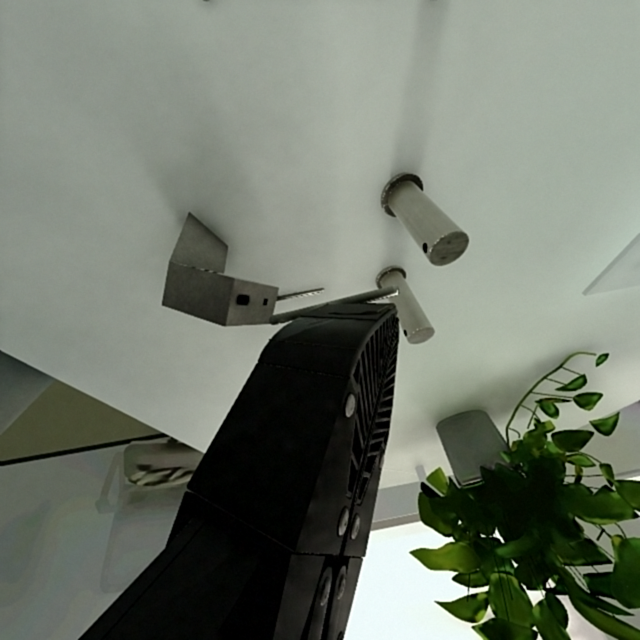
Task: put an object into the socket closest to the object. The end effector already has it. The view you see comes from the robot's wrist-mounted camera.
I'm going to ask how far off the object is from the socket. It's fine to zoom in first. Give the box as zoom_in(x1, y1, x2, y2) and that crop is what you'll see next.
zoom_in(190, 260, 310, 380)
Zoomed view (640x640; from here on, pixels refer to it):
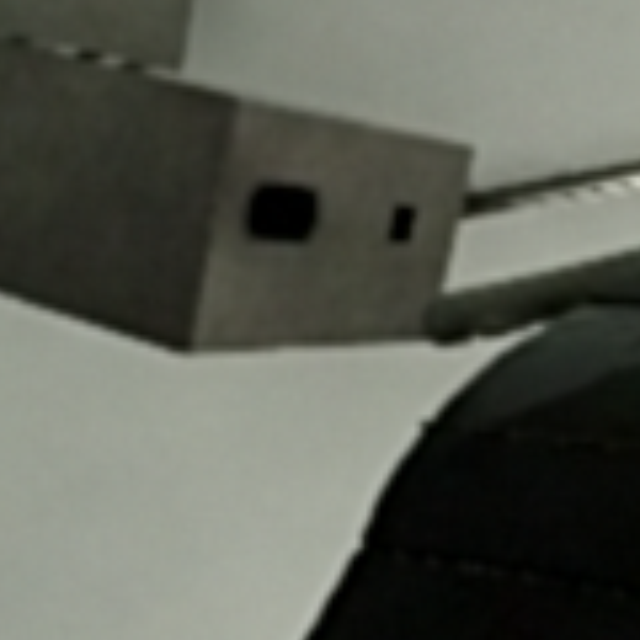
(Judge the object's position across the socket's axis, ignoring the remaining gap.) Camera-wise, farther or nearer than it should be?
Nearer
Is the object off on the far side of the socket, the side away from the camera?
No
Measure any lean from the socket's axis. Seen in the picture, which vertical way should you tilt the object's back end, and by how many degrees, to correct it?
Down, 28°
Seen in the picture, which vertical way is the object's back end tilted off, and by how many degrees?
Up, 28°
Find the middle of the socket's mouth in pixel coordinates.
(283, 212)
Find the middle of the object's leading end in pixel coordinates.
(426, 326)
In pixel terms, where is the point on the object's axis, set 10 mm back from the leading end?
(541, 299)
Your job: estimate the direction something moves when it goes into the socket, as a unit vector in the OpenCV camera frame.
[-0.91, -0.25, 0.34]
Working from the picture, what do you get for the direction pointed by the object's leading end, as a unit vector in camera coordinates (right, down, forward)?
[-0.94, 0.22, 0.26]
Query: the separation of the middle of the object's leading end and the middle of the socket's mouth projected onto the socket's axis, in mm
17 mm
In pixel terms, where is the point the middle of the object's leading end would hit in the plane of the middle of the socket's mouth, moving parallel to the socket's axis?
(252, 273)
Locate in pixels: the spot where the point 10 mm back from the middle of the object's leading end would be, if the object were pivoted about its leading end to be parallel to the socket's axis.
(535, 360)
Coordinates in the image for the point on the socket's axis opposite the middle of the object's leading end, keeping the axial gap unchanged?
(456, 261)
